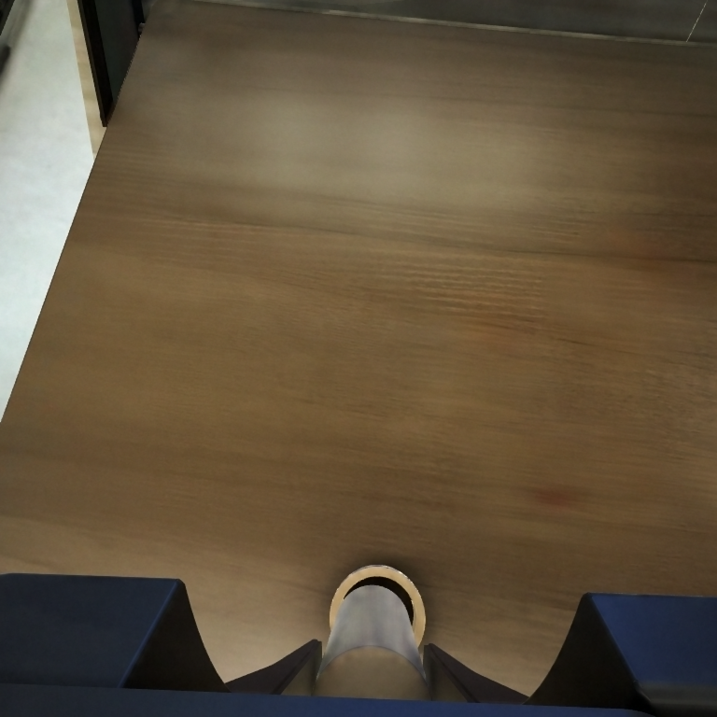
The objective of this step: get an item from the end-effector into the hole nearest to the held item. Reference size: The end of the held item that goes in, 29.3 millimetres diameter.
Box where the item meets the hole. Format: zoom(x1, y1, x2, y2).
zoom(290, 510, 490, 710)
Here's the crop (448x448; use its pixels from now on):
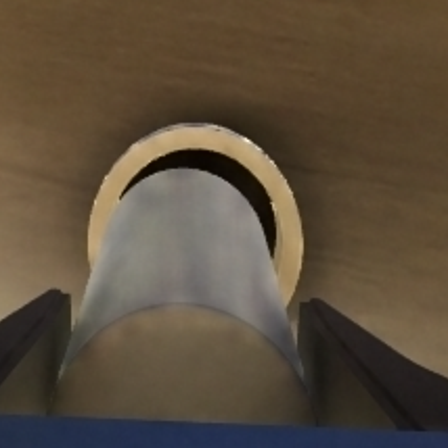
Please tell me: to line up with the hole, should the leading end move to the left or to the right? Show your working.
Leading end at (184, 256), hole at (195, 241)
Gap along the axis ≈ 14.7 mm
Pushed straight in, it lands at (184, 243)
Its miss has a component of 11.0 px to the left
Scale that way ≈ 5.31 px/mm
Offset = 11.0 / 5.31 = 2.1 mm
Answer: right
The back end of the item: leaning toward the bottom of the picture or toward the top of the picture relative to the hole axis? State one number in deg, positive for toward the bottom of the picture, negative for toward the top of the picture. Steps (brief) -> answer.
Leading end at (184, 256)
50 mm back along its center line: (184, 345)
If it were straight, that would be at (184, 315)
The difference has a component of 30.6 px toward the bottom of the picture
At about 8.27 px/mm, that's 30.6 / 8.27 = 3.7 mm
Its back end leans asin(3.7 / 50) = 4° that way, so its leading end points toward the top of the picture
Answer: 4
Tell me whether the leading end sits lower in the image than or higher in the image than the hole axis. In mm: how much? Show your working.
Leading end at (184, 256), hole at (195, 241)
Gap along the axis ≈ 14.7 mm
Pushed straight in, it lands at (184, 243)
Its miss has a component of 2.1 px toward the bottom of the picture
Scale that way ≈ 5.84 px/mm
Offset = 2.1 / 5.84 = 0.4 mm
Answer: lower, 0.4 mm
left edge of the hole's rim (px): (108, 241)
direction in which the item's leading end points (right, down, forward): [0.03, 0.25, 0.97]
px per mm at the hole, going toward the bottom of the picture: 5.8
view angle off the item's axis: 13°
